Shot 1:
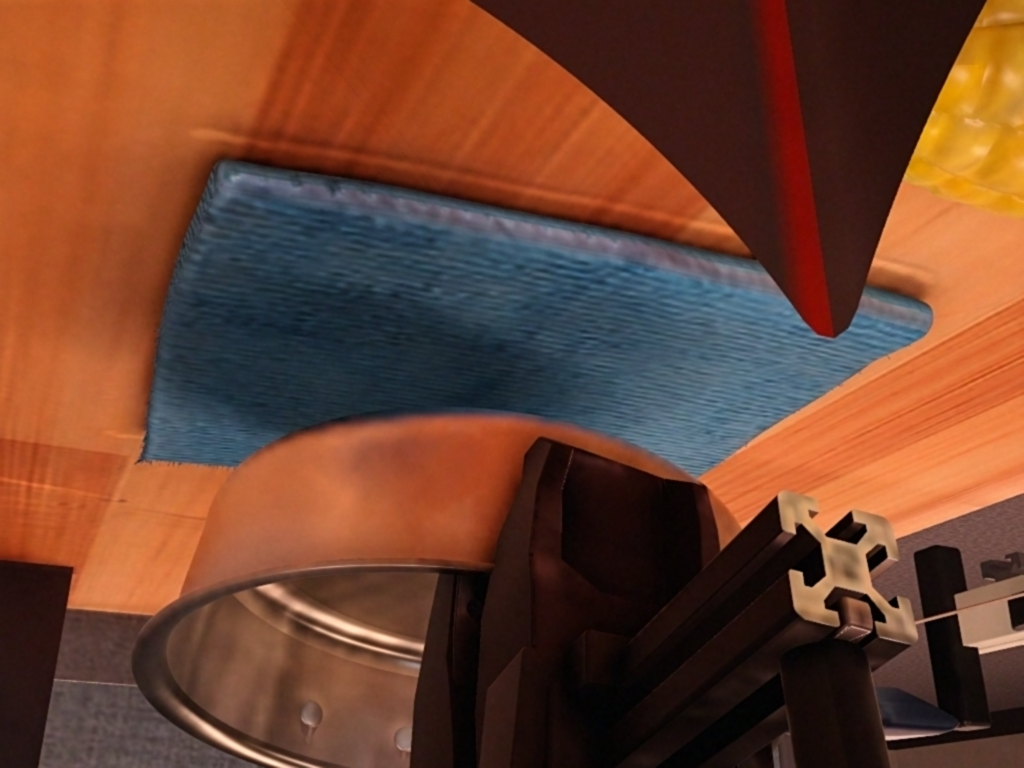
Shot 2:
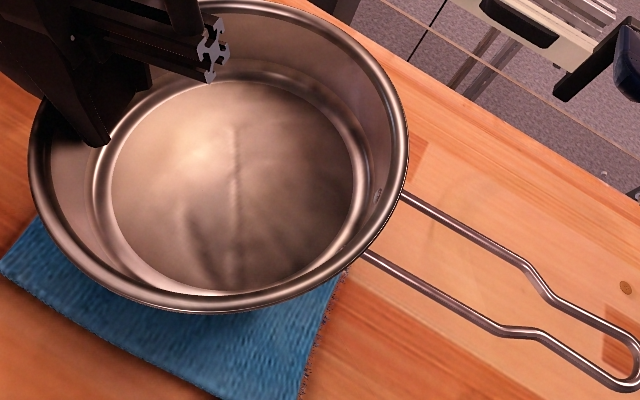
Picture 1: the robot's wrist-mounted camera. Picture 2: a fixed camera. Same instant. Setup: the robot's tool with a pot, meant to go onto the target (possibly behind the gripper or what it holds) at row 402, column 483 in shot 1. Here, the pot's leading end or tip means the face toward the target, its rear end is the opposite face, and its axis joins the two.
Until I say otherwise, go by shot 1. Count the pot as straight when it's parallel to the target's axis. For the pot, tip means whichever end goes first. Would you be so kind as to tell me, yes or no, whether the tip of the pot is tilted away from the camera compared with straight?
Yes
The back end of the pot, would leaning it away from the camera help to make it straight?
Yes
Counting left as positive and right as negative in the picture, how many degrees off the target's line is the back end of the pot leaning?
5°
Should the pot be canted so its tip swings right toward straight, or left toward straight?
Left
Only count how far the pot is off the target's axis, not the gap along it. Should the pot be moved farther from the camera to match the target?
No
